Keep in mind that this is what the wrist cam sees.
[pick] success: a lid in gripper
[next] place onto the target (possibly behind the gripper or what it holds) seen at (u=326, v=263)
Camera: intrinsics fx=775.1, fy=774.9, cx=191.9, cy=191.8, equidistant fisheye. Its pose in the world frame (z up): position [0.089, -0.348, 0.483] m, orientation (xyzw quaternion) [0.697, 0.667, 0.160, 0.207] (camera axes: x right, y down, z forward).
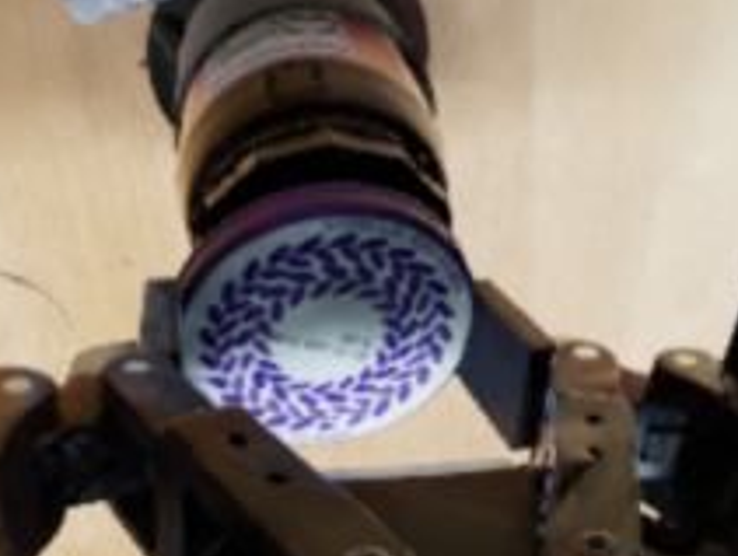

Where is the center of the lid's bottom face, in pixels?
(322, 315)
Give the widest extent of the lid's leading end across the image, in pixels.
305 px
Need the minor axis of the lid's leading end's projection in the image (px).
234 px
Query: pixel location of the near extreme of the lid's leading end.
(302, 184)
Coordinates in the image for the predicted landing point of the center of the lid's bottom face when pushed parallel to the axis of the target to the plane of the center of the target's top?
(318, 285)
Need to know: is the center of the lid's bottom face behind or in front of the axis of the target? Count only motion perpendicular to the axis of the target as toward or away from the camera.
behind
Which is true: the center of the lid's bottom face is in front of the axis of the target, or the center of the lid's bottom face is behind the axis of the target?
behind
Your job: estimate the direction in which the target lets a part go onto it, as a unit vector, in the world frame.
[0.00, 0.00, -1.00]
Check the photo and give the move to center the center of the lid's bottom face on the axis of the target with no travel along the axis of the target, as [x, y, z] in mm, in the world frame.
[-6.2, 1.6, 0.0]
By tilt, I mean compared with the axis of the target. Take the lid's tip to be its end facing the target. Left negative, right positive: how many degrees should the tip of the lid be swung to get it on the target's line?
4°
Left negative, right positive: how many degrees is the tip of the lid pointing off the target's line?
-4°
